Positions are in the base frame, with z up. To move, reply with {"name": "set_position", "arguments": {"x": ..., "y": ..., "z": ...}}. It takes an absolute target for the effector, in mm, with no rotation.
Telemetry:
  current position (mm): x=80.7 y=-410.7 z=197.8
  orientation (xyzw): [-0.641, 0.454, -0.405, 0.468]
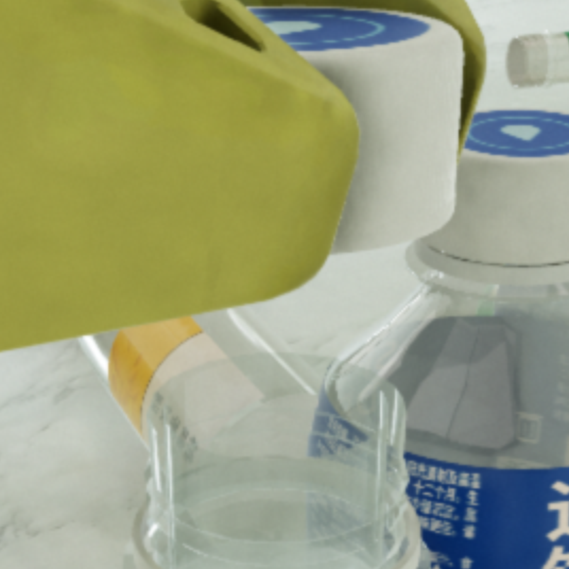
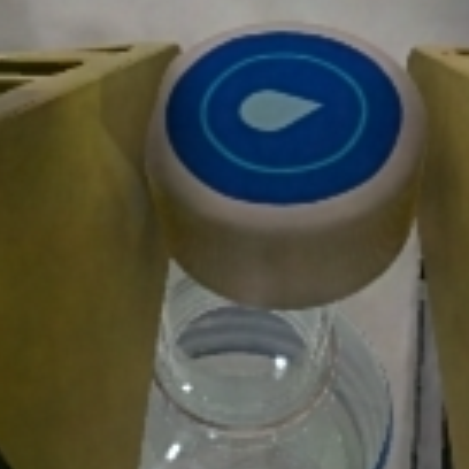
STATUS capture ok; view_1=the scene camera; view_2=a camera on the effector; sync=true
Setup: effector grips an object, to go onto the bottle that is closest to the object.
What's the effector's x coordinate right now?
80.7
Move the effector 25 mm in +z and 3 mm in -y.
{"name": "set_position", "arguments": {"x": 80.7, "y": -413.7, "z": 222.8}}
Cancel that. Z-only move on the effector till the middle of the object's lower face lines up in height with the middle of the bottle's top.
{"name": "set_position", "arguments": {"x": 80.7, "y": -410.7, "z": 175.1}}
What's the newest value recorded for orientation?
[-0.641, 0.454, -0.405, 0.468]
